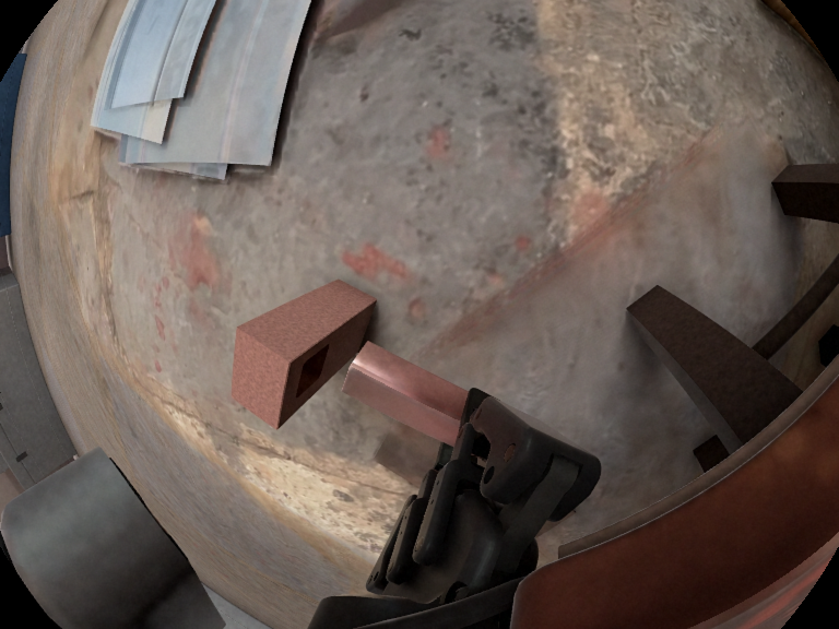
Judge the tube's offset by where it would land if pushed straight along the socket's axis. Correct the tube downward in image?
Yes
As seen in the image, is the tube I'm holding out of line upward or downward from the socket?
upward
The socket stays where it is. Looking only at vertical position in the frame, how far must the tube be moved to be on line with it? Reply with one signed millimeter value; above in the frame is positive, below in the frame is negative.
-14.1 mm
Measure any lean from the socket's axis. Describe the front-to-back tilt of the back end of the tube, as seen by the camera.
Leaning away from the camera
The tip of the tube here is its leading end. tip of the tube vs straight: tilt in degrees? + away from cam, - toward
-4°
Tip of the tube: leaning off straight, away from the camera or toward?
Toward
